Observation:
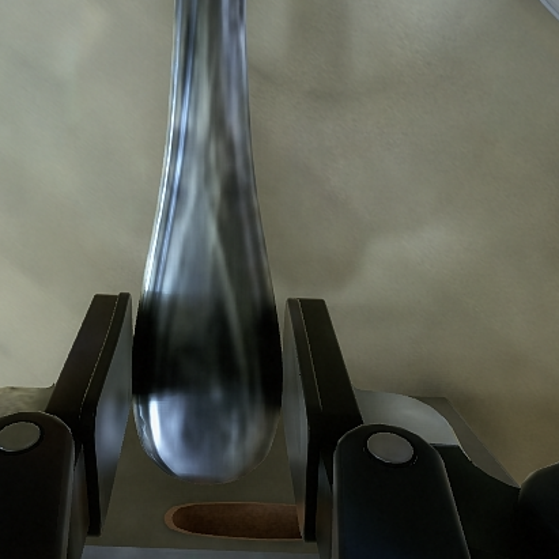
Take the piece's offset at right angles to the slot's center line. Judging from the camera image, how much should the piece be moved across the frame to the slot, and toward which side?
9.9 mm toward the right

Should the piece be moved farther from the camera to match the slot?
No

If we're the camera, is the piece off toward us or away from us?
away from us

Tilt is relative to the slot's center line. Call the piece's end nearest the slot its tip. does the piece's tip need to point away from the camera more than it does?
yes

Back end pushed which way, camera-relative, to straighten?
Toward the camera.
